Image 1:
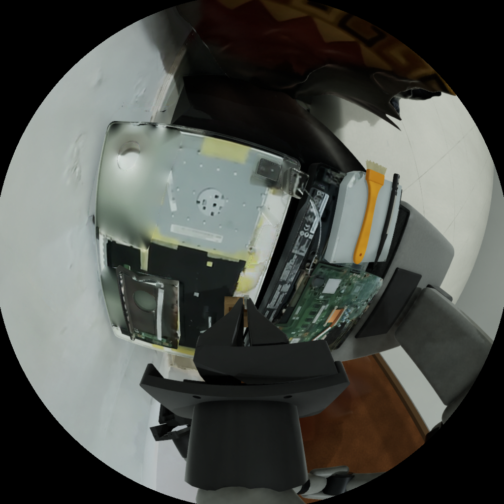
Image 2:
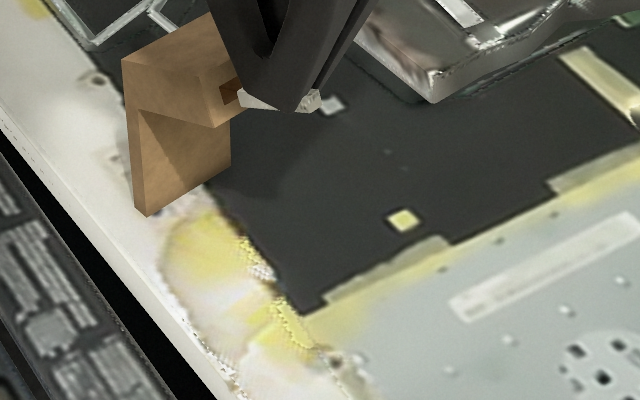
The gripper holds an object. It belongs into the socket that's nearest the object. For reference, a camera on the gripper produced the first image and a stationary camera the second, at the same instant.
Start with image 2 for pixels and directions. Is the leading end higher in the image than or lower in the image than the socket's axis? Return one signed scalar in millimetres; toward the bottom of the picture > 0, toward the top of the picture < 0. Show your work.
Leading end at (245, 94), socket at (232, 90)
Gap along the axis ≈ 4.9 mm
Pushed straight in, it lands at (232, 91)
Its miss has a component of 1.0 px toward the bottom of the picture
Scale that way ≈ 4.24 px/mm
Offset = 1.0 / 4.24 = 0.2 mm
Answer: 0.2
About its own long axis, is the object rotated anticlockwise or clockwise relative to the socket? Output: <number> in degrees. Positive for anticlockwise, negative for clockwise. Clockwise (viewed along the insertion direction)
-1
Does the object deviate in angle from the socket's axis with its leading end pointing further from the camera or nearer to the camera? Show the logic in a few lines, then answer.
If it were straight, the object would be seen about 39° from end-on
It's seen about 47° from end-on
Its rear end leans 47 - 39 = 8° further from the camera, so its leading end points nearer to the camera
Answer: nearer
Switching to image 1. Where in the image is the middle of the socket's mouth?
(247, 309)
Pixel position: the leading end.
(247, 307)
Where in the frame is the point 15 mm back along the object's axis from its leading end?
(246, 300)
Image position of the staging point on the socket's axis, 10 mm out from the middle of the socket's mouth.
(248, 305)
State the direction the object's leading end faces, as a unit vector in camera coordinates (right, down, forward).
[0.02, 0.70, 0.71]
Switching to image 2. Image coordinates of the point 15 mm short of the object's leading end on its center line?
(293, 99)
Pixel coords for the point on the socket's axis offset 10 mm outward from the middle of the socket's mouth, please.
(258, 96)
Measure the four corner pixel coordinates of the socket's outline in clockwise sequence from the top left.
(218, 86), (240, 74), (245, 93), (224, 105)
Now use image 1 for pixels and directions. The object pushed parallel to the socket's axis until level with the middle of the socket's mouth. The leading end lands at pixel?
(246, 309)
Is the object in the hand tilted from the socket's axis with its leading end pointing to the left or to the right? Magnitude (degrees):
9 deg right
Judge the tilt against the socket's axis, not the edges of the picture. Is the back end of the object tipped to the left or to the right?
left
